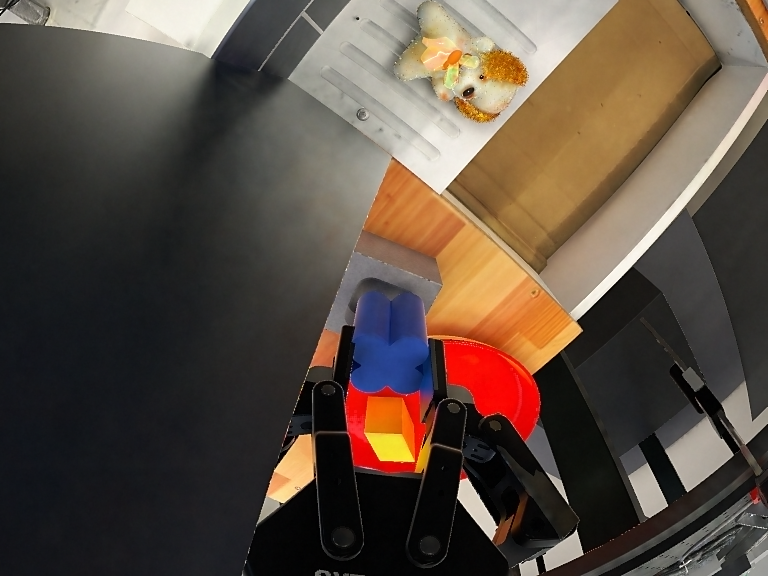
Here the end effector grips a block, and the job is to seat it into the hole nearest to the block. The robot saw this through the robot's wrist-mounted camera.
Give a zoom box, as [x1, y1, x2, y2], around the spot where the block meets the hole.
[300, 220, 480, 400]
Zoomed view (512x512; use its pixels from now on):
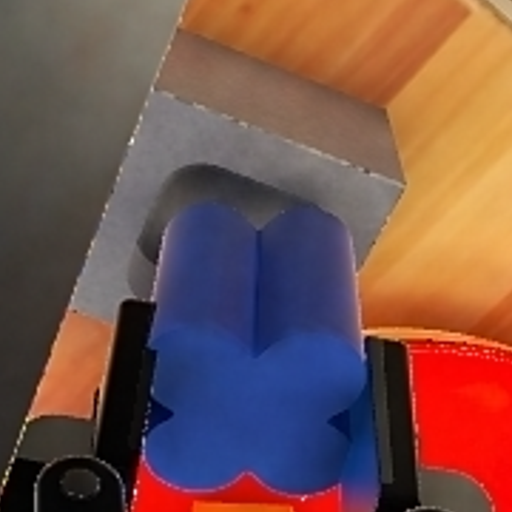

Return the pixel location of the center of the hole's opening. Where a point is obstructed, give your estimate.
(228, 256)

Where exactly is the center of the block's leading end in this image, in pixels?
(256, 284)

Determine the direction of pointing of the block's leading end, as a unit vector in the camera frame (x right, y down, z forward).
[0.03, -0.48, 0.87]

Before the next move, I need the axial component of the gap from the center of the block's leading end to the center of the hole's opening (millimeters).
11.1 mm

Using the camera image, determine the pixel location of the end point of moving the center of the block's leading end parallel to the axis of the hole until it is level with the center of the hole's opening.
(256, 254)

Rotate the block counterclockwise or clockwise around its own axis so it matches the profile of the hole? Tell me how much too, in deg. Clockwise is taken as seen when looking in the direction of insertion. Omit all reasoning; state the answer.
clockwise, 21 degrees

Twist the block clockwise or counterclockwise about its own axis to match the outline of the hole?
clockwise

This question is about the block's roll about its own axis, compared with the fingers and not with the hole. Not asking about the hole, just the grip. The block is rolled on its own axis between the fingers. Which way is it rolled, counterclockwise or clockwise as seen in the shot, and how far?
Counterclockwise, 8°

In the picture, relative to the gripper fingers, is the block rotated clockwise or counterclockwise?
It's rotated counterclockwise.

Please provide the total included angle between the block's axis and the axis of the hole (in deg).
1 degree
